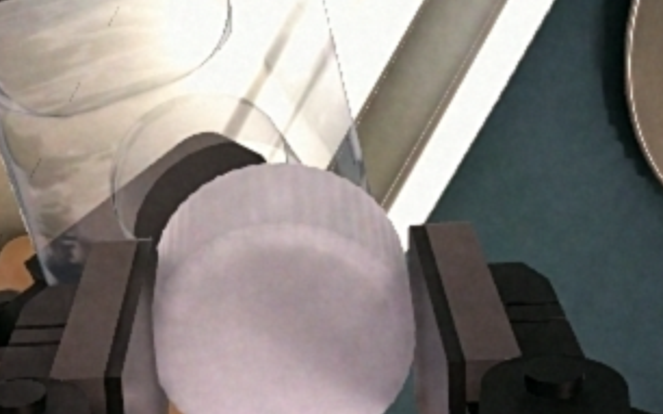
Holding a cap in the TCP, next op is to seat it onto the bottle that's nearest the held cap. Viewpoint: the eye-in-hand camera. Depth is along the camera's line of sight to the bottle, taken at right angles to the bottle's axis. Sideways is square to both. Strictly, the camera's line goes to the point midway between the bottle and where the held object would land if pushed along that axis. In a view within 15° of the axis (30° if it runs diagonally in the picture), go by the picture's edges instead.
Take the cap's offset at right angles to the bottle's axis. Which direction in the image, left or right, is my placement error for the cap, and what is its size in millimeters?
Right, 2.8 mm

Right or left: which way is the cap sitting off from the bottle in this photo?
right

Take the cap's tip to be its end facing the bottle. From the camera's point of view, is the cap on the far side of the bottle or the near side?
The far side

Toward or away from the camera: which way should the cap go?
Toward the camera

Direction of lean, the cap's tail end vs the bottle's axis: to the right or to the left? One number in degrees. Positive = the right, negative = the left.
-14

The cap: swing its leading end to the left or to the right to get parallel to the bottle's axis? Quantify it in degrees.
14 deg left

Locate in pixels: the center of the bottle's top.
[198, 175]

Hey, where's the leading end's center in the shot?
[279, 274]

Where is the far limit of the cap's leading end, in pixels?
[330, 372]

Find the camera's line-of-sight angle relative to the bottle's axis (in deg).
29

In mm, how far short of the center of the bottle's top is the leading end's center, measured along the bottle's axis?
27.0 mm

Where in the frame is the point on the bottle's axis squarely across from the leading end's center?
[253, 276]

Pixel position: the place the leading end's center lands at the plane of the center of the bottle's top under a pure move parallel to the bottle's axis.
[222, 174]
